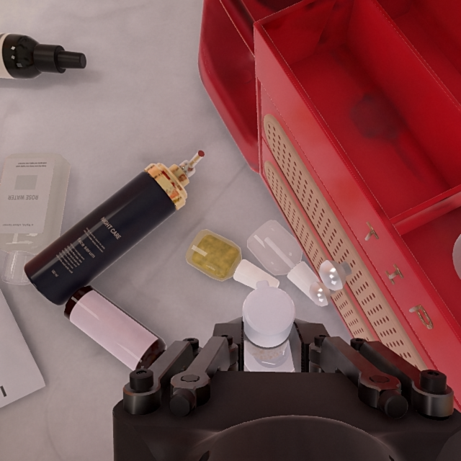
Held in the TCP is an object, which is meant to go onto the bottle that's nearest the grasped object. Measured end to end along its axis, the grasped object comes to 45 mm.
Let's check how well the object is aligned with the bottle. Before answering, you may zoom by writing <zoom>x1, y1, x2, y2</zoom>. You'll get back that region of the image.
<zoom>200, 290, 300, 390</zoom>
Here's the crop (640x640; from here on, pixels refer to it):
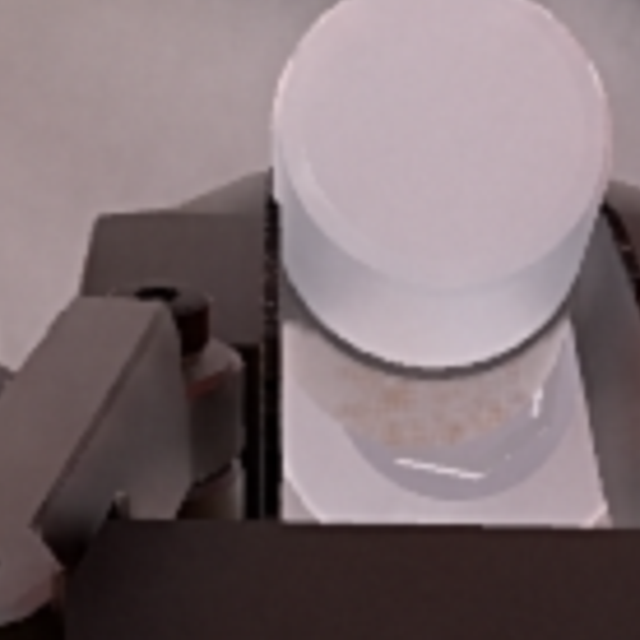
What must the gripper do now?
Swing the object's rear end 3° left and 11° down in the image, pivoting on its leading end. Move the object 3.3 mm right and 3.8 mm down in the image. Then push it straight on.
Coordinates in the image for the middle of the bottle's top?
(455, 360)
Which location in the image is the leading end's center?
(416, 299)
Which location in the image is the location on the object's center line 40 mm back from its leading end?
(439, 145)
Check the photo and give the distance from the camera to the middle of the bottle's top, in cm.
26.1 cm
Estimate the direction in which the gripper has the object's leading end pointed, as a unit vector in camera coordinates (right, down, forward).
[0.03, 0.49, 0.87]
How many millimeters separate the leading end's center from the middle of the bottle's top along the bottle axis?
Hard to tell from nearly end-on: roughly 10 to 37 mm. A side view would settle it.
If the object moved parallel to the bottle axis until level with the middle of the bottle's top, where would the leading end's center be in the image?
(418, 317)
